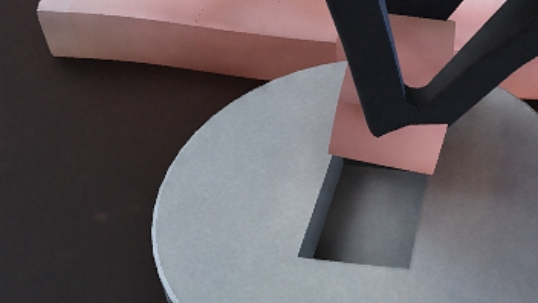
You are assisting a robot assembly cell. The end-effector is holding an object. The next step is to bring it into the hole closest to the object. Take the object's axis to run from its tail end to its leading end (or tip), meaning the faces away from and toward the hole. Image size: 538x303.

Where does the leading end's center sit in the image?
(388, 113)

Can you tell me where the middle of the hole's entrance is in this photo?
(370, 197)

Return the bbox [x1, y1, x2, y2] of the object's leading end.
[327, 54, 442, 178]

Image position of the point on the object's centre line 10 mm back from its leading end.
(395, 84)

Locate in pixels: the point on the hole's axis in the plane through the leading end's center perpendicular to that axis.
(368, 175)

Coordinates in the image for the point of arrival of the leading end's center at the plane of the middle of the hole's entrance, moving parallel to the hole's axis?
(390, 135)

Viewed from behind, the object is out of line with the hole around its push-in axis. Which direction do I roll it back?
Clockwise

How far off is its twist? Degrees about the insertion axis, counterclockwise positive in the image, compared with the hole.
+4

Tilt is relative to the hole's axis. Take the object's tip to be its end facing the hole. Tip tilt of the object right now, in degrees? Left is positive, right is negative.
+13°

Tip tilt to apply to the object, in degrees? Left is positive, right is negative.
-13°

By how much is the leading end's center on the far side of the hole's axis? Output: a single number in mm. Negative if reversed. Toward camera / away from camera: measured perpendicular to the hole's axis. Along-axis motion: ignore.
20

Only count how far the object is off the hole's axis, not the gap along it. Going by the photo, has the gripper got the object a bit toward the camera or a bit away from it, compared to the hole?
A bit away from the camera, 20 mm.

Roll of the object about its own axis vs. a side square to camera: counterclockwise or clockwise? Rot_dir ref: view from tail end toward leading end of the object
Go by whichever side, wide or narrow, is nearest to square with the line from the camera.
counterclockwise

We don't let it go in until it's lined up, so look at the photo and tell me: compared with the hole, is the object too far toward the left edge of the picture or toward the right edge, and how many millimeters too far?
Toward the right edge, 6 mm

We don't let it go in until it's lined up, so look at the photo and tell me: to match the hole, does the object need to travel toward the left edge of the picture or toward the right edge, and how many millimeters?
Toward the left edge, 6 mm

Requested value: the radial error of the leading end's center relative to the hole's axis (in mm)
21
